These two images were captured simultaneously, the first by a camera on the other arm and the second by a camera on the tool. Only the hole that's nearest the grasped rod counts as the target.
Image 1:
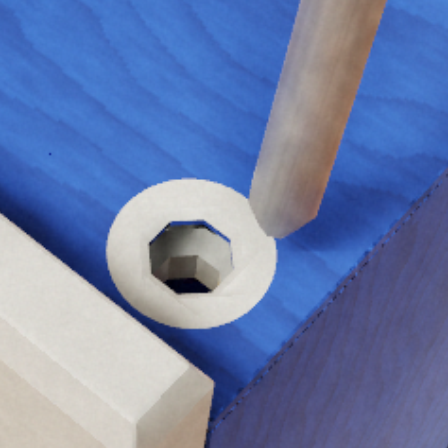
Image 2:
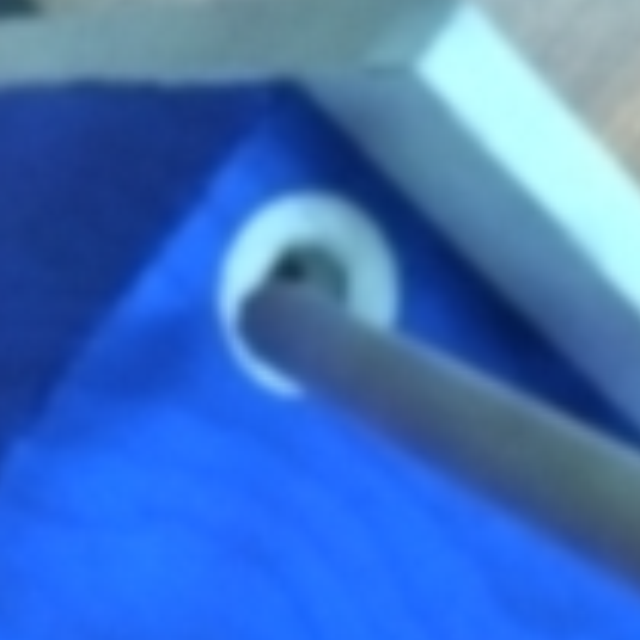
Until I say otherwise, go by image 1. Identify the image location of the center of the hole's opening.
(191, 252)
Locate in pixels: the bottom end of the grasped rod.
(275, 226)
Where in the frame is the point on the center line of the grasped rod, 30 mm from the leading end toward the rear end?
(332, 35)
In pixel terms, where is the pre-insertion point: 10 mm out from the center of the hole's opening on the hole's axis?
(196, 207)
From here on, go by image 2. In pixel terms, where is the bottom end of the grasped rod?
(252, 308)
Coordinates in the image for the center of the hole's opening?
(310, 294)
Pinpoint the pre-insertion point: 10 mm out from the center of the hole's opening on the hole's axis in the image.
(365, 303)
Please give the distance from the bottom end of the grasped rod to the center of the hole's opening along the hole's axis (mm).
4.9 mm
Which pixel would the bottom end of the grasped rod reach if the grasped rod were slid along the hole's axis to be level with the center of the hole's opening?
(227, 303)
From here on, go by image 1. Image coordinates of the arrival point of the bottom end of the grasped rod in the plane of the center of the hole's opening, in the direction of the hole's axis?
(271, 248)
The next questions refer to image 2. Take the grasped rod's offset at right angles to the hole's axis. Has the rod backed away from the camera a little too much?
No
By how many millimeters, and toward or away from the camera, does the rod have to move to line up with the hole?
8.2 mm away from the camera.
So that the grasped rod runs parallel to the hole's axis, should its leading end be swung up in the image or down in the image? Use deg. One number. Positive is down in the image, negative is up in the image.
8.1
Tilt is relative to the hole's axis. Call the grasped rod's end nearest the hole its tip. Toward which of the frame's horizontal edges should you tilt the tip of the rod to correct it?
Toward the bottom edge
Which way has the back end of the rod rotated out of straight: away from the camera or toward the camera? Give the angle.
Toward the camera, 3.4°
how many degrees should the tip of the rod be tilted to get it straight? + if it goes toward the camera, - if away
+3.4°
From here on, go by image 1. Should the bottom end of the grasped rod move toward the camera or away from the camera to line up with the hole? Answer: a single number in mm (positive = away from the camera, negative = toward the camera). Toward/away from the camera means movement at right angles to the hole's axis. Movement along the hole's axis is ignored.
-2.0
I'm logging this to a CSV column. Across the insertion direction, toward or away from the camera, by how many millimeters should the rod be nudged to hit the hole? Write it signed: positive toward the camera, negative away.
2.0
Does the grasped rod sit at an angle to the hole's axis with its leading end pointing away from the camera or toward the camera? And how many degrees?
Toward, 8.1 degrees
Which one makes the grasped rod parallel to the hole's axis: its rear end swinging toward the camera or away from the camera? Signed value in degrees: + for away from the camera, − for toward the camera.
-8.1
